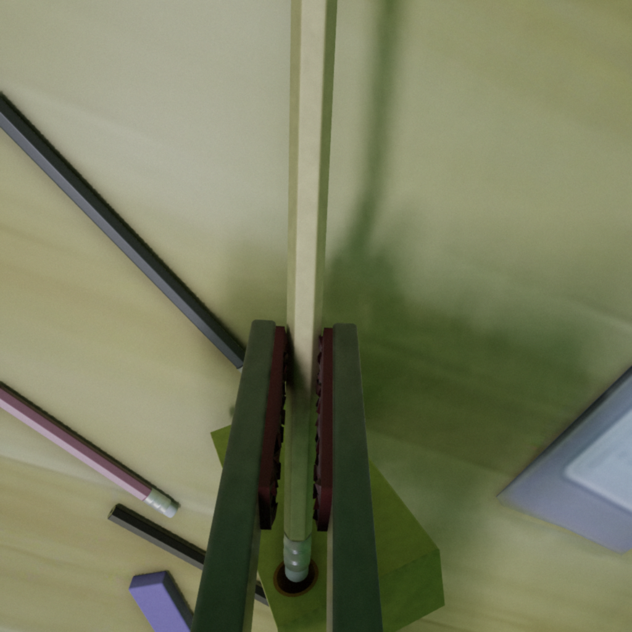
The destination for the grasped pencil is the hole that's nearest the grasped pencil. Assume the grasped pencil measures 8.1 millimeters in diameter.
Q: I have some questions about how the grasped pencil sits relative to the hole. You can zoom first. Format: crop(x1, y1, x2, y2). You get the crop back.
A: crop(220, 490, 360, 630)
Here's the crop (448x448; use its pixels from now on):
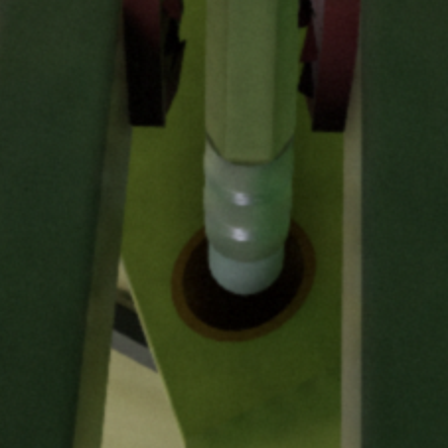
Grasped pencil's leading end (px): [245, 265]
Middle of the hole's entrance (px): [243, 272]
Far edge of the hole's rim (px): [228, 222]
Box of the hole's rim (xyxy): [182, 218, 304, 330]
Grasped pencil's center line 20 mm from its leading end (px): [250, 113]
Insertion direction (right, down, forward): [0.17, 0.88, 0.44]
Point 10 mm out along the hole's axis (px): [222, 200]
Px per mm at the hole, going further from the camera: 9.2
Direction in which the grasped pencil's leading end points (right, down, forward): [-0.04, 0.89, 0.45]
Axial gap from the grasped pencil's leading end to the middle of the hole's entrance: 0.7 mm
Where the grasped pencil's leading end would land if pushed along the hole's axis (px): [247, 270]
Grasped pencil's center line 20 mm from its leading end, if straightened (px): [203, 115]
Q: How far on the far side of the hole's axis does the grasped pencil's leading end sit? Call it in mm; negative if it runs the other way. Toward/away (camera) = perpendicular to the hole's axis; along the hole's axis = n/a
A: +0.1
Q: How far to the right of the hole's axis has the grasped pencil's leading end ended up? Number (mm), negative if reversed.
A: +0.4
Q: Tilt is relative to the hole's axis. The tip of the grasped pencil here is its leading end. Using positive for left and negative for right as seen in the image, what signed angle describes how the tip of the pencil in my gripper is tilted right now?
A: 12°
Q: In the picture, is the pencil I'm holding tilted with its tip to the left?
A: Yes
